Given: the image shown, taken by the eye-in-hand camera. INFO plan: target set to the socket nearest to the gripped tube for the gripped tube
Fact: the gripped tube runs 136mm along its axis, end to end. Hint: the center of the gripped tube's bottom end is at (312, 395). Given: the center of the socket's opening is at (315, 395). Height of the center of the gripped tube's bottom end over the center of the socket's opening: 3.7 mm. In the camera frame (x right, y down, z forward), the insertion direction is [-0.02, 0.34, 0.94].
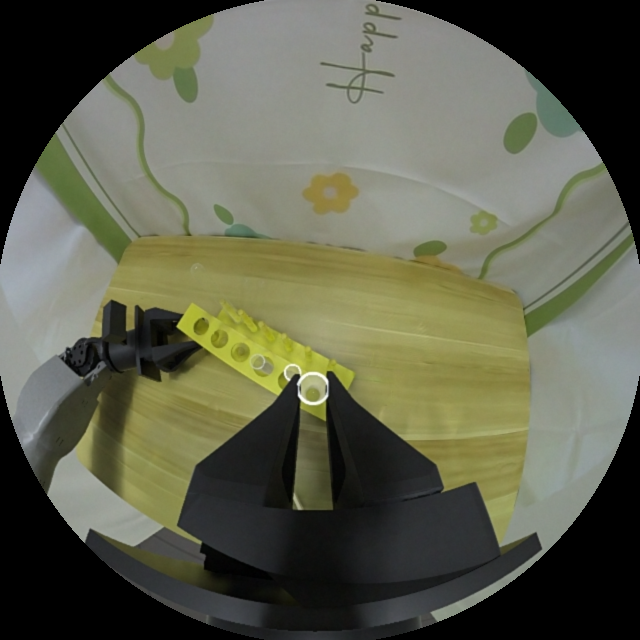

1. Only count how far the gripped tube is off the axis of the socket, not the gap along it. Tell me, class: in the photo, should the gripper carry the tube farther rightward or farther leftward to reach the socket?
It should carry it farther rightward.
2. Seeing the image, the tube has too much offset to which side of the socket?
The left
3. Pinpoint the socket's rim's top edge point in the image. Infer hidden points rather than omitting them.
(315, 384)
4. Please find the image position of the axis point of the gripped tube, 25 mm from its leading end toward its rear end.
(312, 394)
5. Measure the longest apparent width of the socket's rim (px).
22
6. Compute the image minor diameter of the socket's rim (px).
21
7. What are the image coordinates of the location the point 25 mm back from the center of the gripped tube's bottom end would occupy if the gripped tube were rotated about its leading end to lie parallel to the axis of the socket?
(312, 394)
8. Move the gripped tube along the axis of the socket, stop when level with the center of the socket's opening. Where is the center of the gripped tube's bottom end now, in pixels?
(312, 395)
